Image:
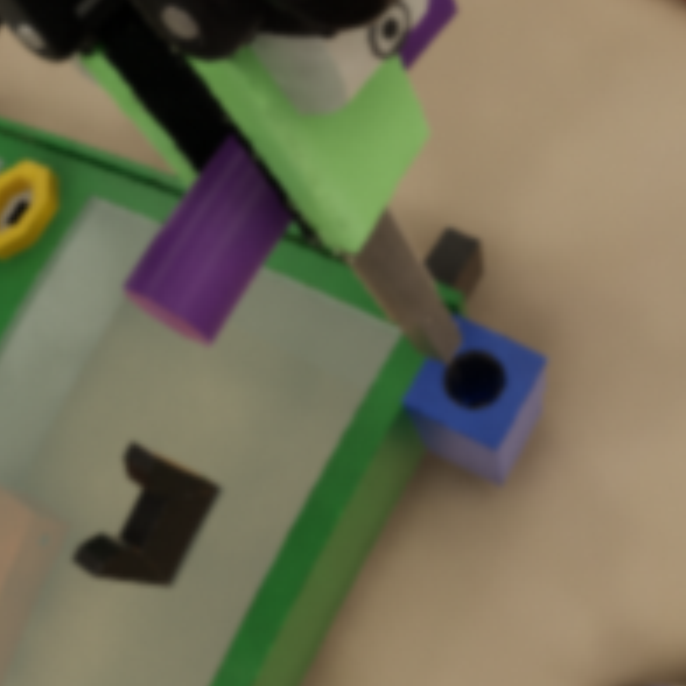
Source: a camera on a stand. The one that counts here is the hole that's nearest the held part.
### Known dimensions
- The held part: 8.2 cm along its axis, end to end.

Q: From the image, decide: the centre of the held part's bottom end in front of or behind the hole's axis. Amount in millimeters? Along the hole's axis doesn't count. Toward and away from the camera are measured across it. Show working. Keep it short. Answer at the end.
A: Lower end at (444, 350), hole at (474, 379)
Gap along the axis ≈ 18.3 mm
Pushed straight in, it lands at (451, 376)
Its miss has a component of 7.8 px away from the viewer
Scale that way ≈ 3.68 px/mm
Offset = 7.8 / 3.68 = 2.1 mm
Answer: 2.1 mm behind
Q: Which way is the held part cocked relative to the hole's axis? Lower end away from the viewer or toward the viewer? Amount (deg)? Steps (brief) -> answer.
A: Lower end at (444, 350)
30 mm back along its center line: (399, 281)
If it were straight, that would be at (428, 294)
The difference has a component of 21.2 px away from the viewer
At about 4.51 px/mm, that's 21.2 / 4.51 = 4.7 mm
Its top leans asin(4.7 / 30) = 9° that way, so its lower end points toward the viewer
Answer: 9° toward
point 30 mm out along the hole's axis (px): (465, 333)
